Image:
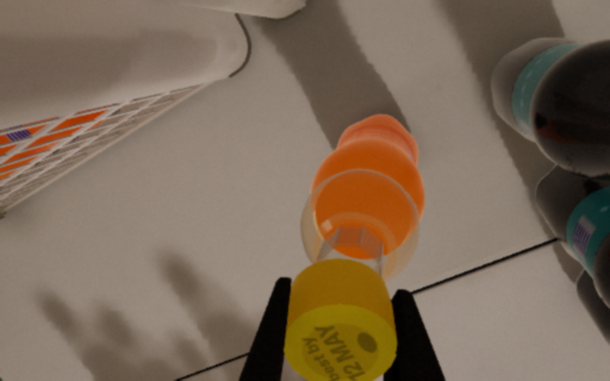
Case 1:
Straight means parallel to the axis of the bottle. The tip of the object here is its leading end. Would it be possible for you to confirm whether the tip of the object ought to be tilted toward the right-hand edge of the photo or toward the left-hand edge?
It ought to be tilted toward the right-hand edge.

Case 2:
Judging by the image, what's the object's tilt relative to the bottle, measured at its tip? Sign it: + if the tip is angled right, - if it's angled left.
-11°

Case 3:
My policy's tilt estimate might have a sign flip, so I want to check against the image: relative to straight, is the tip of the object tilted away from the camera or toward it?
The tip is tilted toward the camera.

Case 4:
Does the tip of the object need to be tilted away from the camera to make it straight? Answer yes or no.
yes

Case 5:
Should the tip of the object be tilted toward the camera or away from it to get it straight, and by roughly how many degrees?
Away from the camera, 6°

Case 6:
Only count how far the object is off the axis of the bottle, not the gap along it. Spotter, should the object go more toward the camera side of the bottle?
No

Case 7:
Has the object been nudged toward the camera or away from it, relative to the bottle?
Toward it

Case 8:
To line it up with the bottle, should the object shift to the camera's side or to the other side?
the other side
